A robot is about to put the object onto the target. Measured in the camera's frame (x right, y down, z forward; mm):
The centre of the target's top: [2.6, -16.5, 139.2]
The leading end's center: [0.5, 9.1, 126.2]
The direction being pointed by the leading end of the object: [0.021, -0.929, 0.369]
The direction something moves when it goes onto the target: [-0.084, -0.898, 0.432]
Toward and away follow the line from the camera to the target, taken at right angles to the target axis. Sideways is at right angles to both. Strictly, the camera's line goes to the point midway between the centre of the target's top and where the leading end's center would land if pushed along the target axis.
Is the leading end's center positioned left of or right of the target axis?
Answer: Left
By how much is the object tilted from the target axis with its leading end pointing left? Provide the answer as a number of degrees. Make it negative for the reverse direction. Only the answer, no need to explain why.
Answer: -6
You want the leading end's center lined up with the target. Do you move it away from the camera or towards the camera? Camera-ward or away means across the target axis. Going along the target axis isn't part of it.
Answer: Away
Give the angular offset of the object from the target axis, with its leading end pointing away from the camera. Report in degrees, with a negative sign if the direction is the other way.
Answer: -4
